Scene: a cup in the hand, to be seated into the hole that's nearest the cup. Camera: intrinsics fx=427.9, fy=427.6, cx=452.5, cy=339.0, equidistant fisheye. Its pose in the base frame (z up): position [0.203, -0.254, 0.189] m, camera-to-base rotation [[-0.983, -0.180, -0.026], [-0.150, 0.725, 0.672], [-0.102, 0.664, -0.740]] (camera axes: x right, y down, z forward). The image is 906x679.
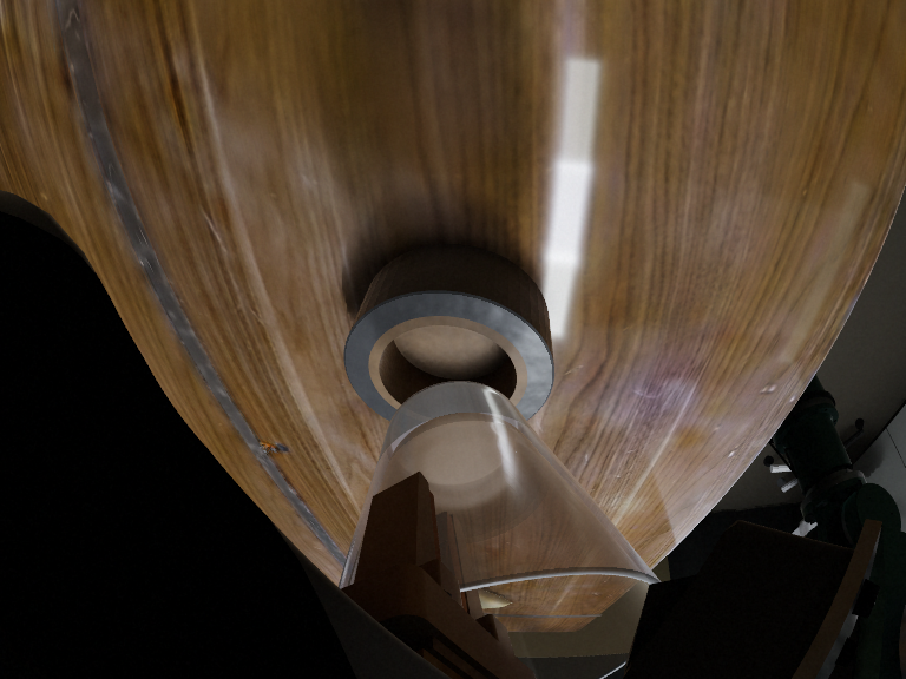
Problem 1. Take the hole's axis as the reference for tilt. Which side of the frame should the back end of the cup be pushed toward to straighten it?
Left
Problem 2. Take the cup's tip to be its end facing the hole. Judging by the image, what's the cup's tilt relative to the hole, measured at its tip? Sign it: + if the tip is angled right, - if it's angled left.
-10°
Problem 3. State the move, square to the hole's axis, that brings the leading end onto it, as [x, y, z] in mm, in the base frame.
[7.0, 6.8, 0.0]
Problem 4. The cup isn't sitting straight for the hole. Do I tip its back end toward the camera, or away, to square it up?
Away
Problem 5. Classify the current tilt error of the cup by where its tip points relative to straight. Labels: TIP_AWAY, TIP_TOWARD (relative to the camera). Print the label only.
TIP_AWAY
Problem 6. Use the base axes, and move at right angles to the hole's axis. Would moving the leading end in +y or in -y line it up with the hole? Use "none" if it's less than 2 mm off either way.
+y
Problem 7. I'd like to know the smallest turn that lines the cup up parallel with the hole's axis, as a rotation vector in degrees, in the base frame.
[-20, 9, 0]
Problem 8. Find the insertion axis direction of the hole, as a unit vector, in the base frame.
[0.00, 0.00, -1.00]
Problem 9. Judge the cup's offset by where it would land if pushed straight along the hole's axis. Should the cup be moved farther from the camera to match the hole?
Yes
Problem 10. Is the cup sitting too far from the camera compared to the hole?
No
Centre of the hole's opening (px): [447, 378]
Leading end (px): [454, 438]
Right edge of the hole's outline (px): [515, 387]
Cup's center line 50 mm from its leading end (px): [471, 522]
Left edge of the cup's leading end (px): [386, 435]
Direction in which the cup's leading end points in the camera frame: [-0.11, -0.40, 0.91]
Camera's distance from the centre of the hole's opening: 21.8 cm
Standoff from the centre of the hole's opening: 40.0 mm
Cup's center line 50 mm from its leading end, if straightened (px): [441, 545]
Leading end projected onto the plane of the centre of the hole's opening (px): [462, 372]
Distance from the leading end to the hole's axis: 9.8 mm
